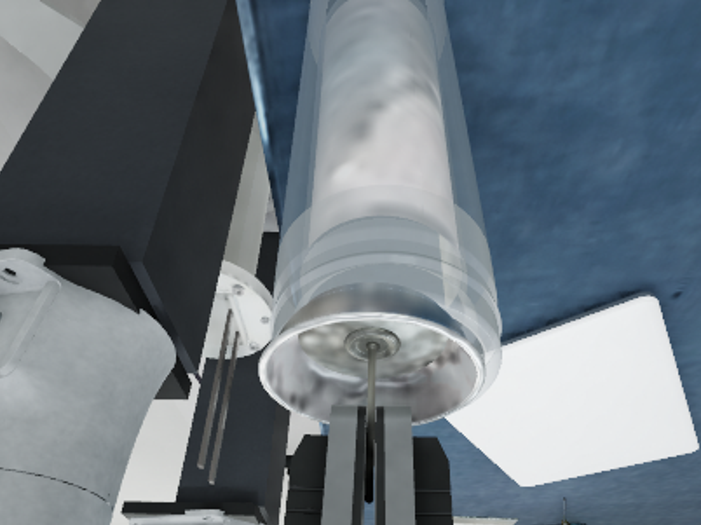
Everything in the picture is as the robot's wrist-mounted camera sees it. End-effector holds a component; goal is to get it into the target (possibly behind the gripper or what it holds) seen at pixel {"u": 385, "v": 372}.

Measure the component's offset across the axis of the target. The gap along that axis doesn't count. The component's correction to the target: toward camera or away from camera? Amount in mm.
Away from camera, 25 mm.
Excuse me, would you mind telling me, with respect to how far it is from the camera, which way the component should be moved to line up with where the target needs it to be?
Farther from the camera
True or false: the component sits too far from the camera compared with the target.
False
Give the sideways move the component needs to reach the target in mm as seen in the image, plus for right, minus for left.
+3 mm
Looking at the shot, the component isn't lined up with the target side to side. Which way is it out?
Left
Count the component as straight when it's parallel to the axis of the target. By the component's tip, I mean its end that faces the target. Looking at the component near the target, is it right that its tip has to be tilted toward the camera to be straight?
No
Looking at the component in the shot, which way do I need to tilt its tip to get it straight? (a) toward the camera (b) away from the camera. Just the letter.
b
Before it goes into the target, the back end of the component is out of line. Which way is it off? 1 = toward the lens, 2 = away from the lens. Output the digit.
2
